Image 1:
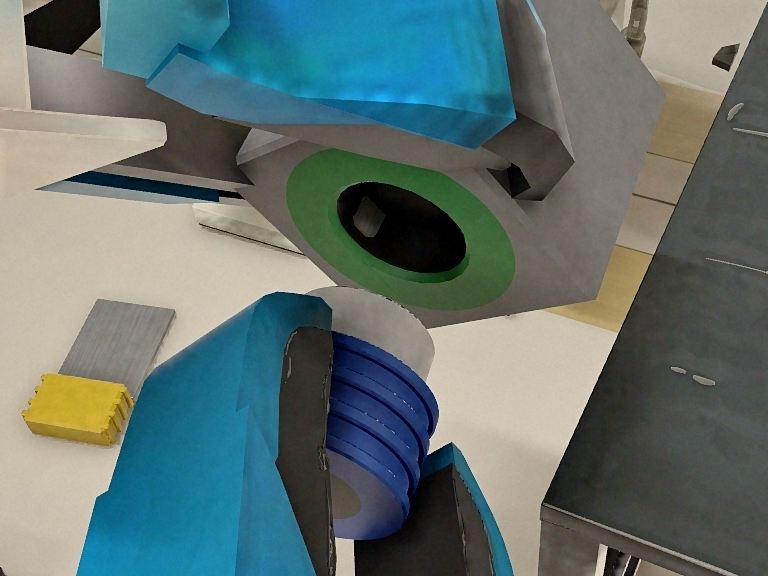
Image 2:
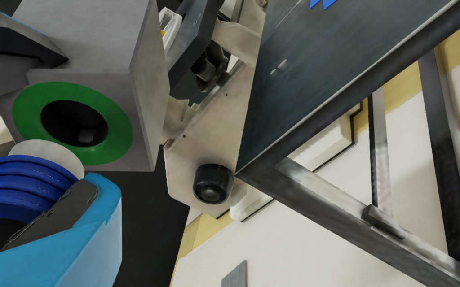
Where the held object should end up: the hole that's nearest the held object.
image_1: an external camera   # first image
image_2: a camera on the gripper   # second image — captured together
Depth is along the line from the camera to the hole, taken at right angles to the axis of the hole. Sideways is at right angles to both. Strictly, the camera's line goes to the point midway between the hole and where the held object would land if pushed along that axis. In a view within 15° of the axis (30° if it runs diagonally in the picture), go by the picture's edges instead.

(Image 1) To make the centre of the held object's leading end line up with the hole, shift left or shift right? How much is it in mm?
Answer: 2.6 mm left
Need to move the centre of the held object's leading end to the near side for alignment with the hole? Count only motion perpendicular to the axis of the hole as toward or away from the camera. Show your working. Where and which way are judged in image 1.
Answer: Image 1: leading end at (364, 330), hole at (397, 233)
Image 2: leading end at (47, 165), hole at (73, 127)
Let g be the gap along the axis, d the offset away from image 1's camera, and s the offset to the right in image 1
s ≈ 2.6 mm
In image 1 it looks 22.0 mm out along the axis: 0.84 g + 0.55 d = 22.0
In image 2 it looks -4.6 mm across the axis (right is positive): 0.88 d + 0.48 s = -4.6
Solving: g = 30.5 mm, d = -6.6 mm
Answer: No
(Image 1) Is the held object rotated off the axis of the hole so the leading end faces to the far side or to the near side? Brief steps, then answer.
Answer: If it were straight, the held object would be seen about 62° from end-on
It's seen about 58° from end-on
Its back end leans 62 - 58 = 4° to the near side, so its leading end points to the far side
Answer: Far side
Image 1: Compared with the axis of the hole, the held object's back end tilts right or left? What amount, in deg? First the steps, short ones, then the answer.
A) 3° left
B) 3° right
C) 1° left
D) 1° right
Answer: Leading end at (364, 330)
20 mm back along its center line: (334, 407)
If it were straight, that would be at (328, 408)
The difference has a component of 5.0 px right
At about 4.85 px/mm, that's 5.0 / 4.85 = 1.0 mm
Its back end leans asin(1.0 / 20) = 3° that way, so its leading end points left
Answer: B
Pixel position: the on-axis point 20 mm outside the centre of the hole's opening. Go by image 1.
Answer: (366, 300)
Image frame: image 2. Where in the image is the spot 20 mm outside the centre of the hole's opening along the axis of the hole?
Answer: (62, 157)
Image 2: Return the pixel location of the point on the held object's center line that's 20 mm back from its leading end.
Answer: (31, 200)
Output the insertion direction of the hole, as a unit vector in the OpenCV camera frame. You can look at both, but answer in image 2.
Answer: [0.03, -0.73, 0.68]
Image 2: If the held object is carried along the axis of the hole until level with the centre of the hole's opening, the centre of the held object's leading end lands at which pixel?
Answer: (66, 116)
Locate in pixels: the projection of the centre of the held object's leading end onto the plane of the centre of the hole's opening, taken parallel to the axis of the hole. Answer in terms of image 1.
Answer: (414, 223)
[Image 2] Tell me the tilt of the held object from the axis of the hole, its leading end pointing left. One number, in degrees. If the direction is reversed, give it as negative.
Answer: -3
